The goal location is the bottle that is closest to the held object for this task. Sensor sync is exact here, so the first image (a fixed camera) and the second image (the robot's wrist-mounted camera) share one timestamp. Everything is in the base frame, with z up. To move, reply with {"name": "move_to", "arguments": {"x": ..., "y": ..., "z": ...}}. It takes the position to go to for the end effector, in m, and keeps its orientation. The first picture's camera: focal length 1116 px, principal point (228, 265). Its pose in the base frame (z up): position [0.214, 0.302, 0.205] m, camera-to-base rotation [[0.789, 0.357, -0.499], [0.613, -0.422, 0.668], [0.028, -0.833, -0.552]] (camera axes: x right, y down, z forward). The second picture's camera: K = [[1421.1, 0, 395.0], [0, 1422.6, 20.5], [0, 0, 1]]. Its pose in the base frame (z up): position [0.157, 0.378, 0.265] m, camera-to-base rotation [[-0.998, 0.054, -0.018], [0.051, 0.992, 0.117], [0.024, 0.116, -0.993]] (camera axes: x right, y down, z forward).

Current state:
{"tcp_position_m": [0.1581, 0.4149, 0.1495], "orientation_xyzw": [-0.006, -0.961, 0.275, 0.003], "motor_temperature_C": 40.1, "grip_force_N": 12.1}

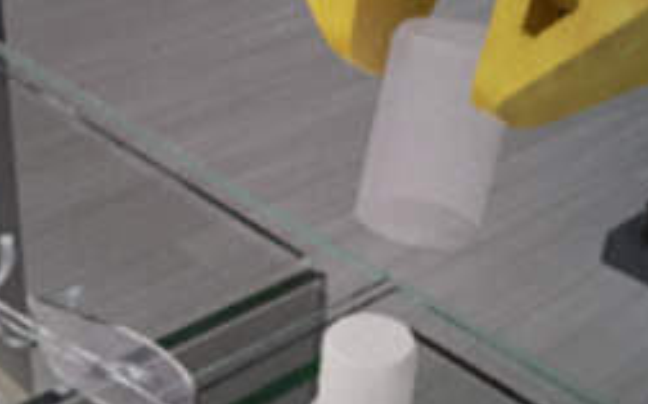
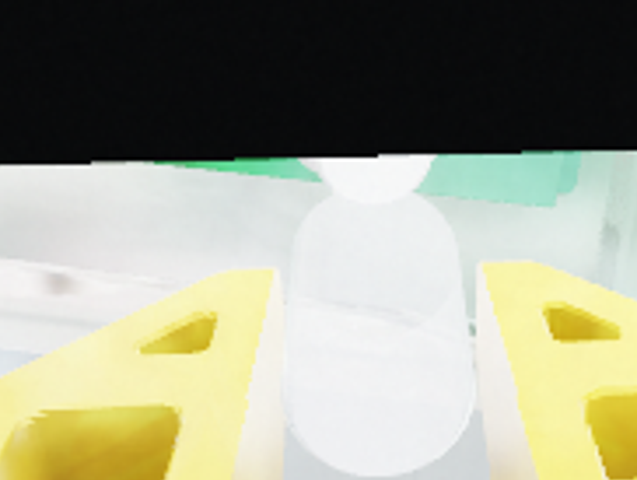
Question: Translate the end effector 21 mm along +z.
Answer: {"name": "move_to", "arguments": {"x": 0.1581, "y": 0.4149, "z": 0.1705}}
